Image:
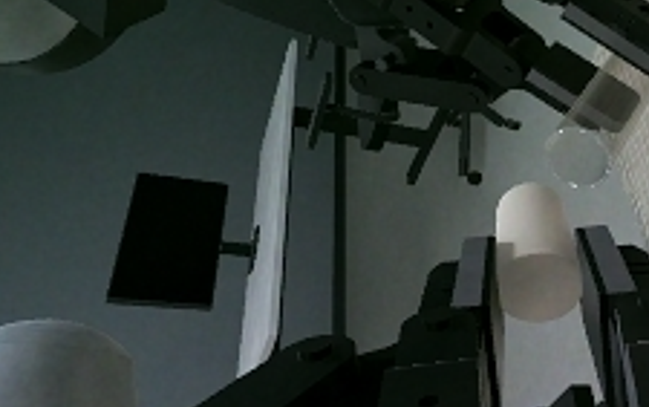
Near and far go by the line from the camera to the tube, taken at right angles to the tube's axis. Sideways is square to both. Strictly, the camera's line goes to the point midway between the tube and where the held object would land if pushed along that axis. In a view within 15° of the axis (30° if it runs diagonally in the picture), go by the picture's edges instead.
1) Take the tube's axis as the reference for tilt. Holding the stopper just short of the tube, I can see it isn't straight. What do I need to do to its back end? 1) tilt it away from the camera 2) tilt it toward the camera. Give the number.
1

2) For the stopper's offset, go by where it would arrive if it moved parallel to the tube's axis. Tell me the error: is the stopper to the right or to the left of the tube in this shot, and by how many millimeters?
To the left, 2.9 millimeters

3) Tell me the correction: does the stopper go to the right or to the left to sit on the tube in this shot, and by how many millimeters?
To the right, 2.9 millimeters

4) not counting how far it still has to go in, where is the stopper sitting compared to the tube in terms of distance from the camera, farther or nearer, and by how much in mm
nearer, 5.0 mm

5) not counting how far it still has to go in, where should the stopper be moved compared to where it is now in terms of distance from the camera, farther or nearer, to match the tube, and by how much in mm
farther, 5.0 mm

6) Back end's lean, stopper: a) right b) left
a

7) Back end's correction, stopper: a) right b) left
b
